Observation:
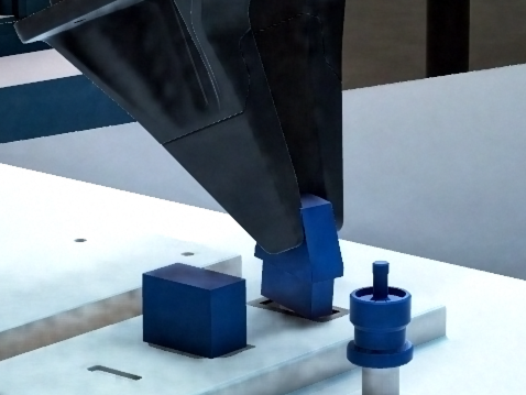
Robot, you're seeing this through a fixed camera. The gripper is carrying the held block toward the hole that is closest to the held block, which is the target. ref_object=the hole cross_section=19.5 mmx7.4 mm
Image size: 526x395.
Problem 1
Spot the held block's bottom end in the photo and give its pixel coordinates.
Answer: [296, 304]
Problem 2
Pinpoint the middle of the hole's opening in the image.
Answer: [299, 307]
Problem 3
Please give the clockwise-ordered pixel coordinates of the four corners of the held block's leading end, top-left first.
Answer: [260, 294], [282, 289], [332, 314], [310, 319]
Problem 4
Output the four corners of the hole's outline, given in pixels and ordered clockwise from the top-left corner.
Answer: [257, 303], [278, 296], [342, 311], [321, 318]
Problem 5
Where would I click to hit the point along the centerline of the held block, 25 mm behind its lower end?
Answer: [302, 203]
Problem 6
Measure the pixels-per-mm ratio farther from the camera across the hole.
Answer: 1.2
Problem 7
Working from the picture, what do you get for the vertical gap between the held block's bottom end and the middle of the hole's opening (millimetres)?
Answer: 1.4 mm
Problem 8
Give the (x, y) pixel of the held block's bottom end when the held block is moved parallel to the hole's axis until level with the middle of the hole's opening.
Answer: [296, 310]
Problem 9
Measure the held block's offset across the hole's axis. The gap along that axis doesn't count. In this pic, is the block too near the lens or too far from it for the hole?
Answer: Too near
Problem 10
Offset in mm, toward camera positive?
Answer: 2.4 mm
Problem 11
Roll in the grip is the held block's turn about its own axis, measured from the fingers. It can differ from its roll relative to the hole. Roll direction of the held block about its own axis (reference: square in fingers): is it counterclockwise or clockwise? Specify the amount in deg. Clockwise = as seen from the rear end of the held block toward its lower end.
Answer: clockwise, 11°
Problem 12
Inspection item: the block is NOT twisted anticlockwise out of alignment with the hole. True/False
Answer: True
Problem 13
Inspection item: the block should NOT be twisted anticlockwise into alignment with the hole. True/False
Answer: False
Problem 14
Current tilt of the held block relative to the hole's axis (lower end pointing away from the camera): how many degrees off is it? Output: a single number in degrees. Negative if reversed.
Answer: 4
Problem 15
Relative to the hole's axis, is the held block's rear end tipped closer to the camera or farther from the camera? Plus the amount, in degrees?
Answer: closer, 4°
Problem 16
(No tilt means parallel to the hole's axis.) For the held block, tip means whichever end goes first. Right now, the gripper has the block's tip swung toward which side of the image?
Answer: Left
